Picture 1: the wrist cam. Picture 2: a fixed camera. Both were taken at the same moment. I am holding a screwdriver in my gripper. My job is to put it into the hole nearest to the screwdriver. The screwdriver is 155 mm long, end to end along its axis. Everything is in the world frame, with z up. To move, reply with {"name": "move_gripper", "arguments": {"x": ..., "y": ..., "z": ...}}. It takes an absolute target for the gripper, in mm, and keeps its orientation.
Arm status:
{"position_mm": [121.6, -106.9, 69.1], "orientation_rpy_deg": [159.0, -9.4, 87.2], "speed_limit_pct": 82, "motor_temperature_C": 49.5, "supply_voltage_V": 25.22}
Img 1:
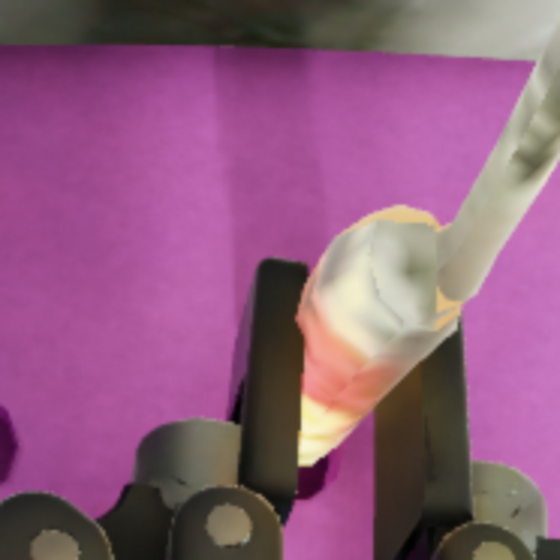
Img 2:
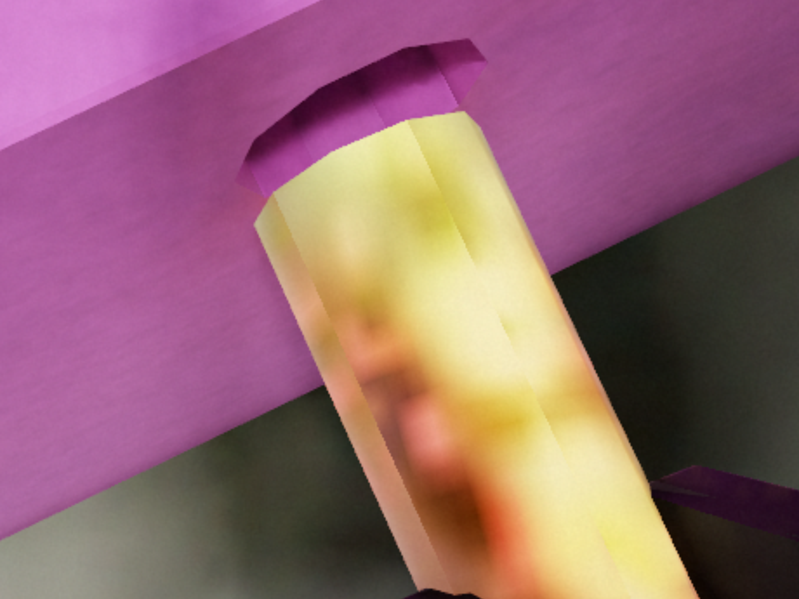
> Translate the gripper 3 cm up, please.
{"name": "move_gripper", "arguments": {"x": 121.6, "y": -106.9, "z": 99.1}}
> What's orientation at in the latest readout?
[159.0, -9.4, 87.2]
